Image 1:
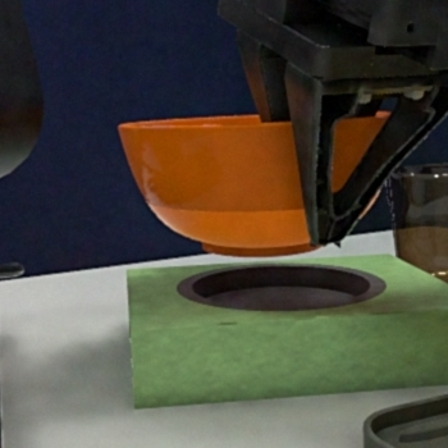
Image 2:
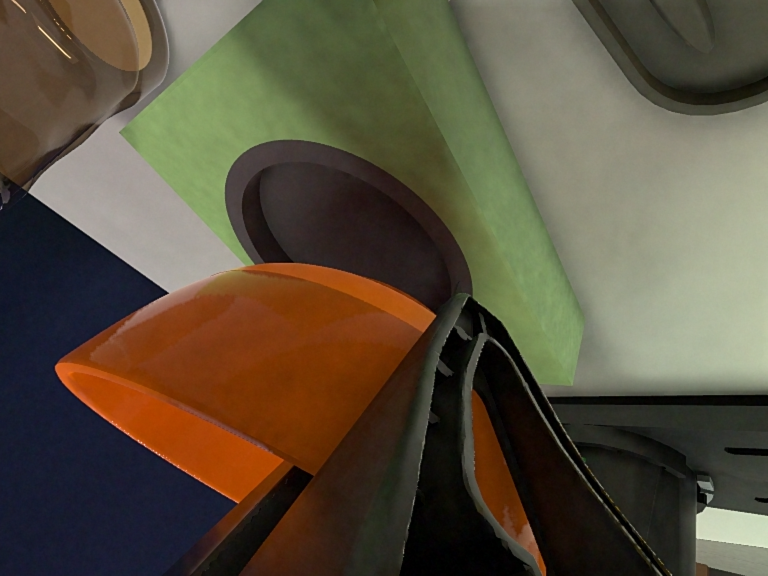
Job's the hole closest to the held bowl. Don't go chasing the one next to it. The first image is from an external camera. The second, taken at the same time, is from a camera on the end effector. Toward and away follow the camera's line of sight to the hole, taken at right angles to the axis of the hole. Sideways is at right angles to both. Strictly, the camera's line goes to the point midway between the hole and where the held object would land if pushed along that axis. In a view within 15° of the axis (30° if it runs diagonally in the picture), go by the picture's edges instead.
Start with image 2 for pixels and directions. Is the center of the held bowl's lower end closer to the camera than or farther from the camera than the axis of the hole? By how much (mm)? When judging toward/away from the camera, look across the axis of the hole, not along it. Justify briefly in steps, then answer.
Image 2: leading end at [378, 333], hole at [341, 262]
Image 1: leading end at [262, 245], hole at [279, 283]
Let g be the gap along the axis, d the offset away from image 2's camera, and s the offset to the right in image 2
s ≈ 22.8 mm
In image 2 it looks 11.6 mm out along the axis: 0.83 g + 0.56 d - 0.05 s = 11.6
In image 1 it looks -7.1 mm across the axis (right is positive): -0.73 d - 0.69 s = -7.1
Solving: g = 23.3 mm, d = -11.8 mm
Answer: 11.8 mm closer

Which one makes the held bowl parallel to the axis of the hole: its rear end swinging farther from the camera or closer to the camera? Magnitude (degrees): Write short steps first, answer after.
Leading end at [378, 333]
30 mm back along its center line: [333, 419]
If it were straight, that would be at [332, 419]
The difference has a component of 0.2 px closer to the camera
At about 1.12 px/mm, that's 0.2 / 1.12 = 0.2 mm
Its rear end leans asin(0.2 / 30) = 0° that way
Answer: 0°
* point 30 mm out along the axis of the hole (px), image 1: [278, 220]
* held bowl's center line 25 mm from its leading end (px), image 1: [260, 187]
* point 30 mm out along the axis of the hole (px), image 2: [297, 326]
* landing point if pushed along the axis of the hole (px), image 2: [407, 280]
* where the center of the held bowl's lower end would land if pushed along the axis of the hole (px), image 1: [263, 297]
